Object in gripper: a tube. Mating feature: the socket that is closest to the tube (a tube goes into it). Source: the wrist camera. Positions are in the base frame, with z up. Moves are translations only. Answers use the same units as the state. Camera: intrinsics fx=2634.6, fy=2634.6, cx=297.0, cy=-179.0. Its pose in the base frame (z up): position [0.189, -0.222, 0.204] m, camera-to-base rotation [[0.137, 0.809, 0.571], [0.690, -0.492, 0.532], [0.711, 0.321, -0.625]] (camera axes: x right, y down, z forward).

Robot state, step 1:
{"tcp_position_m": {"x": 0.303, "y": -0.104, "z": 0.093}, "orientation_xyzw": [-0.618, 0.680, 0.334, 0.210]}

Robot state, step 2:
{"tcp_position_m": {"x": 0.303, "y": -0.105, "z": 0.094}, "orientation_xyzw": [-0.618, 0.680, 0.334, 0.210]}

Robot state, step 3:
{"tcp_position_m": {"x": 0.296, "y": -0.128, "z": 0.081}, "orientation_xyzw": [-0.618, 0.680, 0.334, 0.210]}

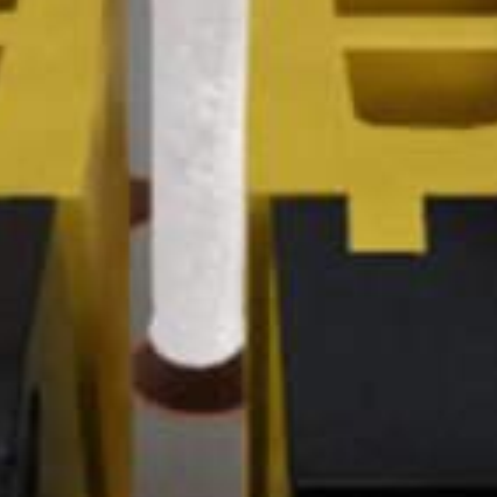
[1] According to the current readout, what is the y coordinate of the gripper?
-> -0.128 m

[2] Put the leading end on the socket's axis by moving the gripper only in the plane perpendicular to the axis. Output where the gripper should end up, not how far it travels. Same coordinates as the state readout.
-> {"x": 0.297, "y": -0.126, "z": 0.080}
